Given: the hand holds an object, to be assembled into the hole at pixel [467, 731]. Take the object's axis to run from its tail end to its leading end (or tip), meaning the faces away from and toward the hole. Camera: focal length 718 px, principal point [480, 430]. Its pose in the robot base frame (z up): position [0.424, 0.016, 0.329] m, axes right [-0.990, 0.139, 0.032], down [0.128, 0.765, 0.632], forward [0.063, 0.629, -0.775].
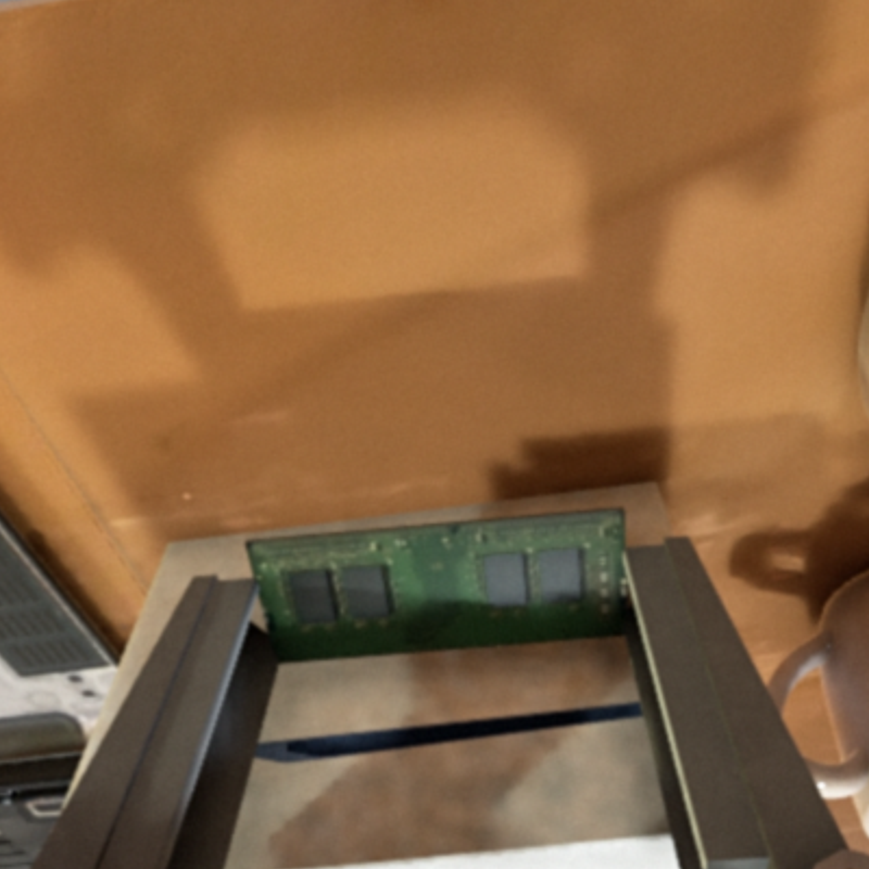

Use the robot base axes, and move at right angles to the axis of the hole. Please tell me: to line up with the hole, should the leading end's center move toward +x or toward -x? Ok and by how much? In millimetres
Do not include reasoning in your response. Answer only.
1.7 mm -x
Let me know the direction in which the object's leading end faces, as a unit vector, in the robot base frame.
[0.04, 0.96, 0.29]
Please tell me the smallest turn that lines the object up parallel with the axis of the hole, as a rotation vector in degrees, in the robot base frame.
[-17, 0, 3]
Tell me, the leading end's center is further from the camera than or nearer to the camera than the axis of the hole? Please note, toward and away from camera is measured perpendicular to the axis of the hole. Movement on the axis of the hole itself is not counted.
further
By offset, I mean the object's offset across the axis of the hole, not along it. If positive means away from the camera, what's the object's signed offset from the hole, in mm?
+11.9 mm
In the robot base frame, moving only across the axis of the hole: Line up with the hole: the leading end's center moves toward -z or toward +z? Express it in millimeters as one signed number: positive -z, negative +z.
-11.9
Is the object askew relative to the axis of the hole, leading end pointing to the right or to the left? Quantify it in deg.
7° left
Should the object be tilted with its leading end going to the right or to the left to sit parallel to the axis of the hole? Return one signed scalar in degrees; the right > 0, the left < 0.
7
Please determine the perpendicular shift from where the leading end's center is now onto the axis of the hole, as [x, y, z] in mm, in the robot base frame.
[-1.7, 0.0, 11.9]
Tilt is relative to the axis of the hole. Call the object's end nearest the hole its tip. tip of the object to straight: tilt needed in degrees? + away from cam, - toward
+16°
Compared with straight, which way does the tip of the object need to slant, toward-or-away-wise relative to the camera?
Away from the camera
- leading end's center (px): [450, 649]
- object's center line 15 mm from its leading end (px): [441, 586]
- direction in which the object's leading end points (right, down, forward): [0.10, 0.92, 0.38]
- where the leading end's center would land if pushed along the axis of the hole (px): [458, 678]
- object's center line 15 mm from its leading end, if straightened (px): [437, 603]
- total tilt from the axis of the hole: 17°
